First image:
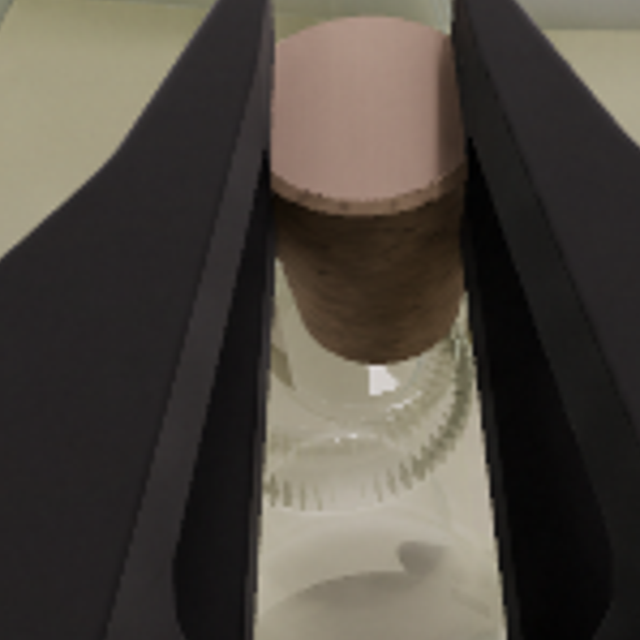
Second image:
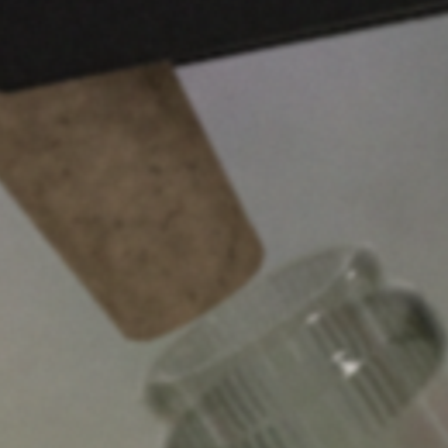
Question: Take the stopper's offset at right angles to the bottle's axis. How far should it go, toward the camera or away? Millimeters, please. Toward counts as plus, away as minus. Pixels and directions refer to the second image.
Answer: +5.8 mm
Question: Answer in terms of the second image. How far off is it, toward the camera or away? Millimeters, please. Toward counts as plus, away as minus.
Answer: -5.8 mm
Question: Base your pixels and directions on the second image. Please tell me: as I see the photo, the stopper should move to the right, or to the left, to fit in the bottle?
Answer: To the right
